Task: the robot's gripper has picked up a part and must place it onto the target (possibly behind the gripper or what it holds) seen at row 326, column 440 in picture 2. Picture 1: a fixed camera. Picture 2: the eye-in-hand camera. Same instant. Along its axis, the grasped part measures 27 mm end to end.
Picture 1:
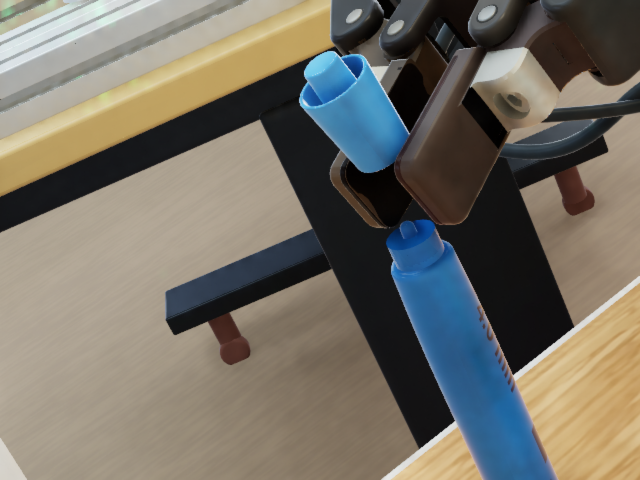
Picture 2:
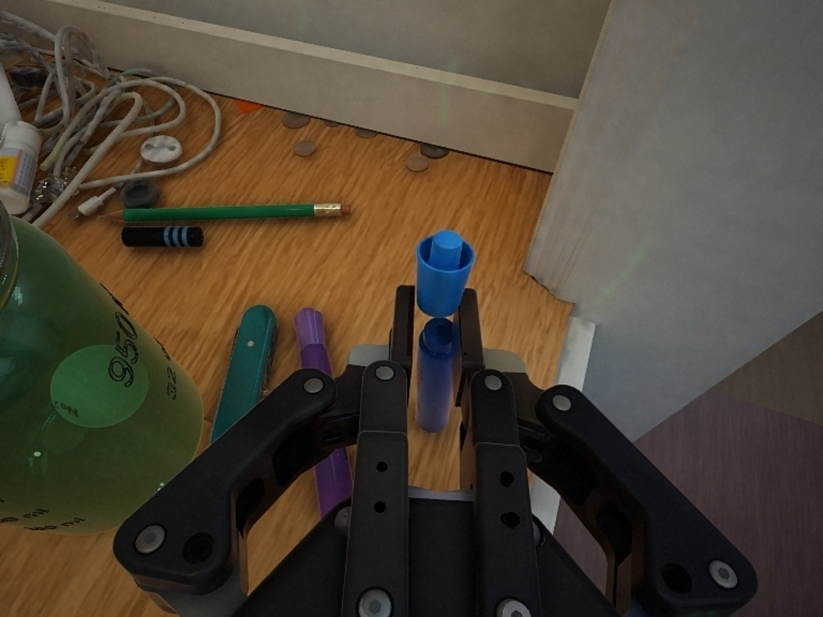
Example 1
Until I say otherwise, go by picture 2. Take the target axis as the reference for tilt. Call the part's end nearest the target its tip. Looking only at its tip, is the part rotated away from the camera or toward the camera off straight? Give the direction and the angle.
Toward the camera, 11°

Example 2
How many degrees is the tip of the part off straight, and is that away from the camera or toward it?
11°, toward the camera

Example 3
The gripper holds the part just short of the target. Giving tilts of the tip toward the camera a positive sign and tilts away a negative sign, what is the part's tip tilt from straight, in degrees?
+11°

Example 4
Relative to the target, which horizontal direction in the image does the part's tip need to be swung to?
Right

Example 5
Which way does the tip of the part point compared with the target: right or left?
Left

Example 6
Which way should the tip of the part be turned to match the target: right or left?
Right

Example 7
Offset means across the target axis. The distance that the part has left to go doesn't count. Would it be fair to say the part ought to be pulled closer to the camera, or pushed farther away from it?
pushed

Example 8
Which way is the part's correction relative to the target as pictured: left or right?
Right
